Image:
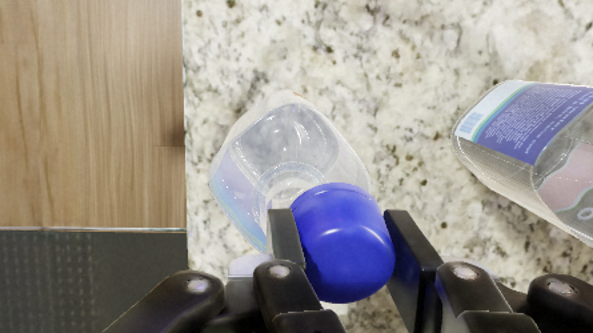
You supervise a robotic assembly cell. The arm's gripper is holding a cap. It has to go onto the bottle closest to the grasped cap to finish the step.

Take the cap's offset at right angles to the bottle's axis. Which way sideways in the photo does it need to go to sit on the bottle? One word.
left
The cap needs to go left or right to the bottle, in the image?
Left
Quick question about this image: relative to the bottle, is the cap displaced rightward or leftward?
It's displaced rightward.
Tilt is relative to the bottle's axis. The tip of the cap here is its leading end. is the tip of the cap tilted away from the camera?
no
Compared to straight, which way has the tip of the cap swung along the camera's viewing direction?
Toward the camera
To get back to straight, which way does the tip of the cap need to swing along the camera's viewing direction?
Away from the camera
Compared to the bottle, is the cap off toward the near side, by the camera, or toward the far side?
Toward the near side, 2 mm.
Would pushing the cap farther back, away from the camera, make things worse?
No
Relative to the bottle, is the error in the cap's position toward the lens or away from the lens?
Toward the lens
